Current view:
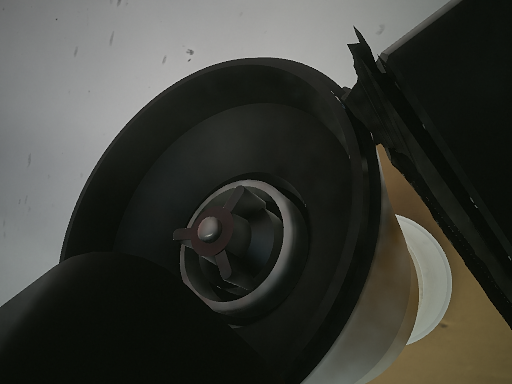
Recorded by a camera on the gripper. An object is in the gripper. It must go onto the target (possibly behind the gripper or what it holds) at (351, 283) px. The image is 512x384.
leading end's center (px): (324,291)
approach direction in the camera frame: [0.37, 0.17, 0.91]

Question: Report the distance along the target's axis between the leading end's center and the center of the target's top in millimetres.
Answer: Hard to tell when looking along the axis: roughly 15 to 29 mm. A side view would settle it.
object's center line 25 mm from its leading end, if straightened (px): (296,297)
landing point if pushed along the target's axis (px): (340,288)

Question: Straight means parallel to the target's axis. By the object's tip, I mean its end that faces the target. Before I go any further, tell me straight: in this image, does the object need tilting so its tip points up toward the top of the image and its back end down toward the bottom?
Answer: Yes

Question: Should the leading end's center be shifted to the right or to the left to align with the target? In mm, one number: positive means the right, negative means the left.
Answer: 3.4

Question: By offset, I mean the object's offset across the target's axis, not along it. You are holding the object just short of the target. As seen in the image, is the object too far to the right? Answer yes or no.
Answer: No

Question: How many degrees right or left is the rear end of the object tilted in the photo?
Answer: 11° left.

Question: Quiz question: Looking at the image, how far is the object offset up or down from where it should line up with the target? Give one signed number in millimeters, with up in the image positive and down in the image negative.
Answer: -1.6 mm

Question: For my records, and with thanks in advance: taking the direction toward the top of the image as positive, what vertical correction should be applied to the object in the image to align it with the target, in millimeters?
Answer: +1.6 mm
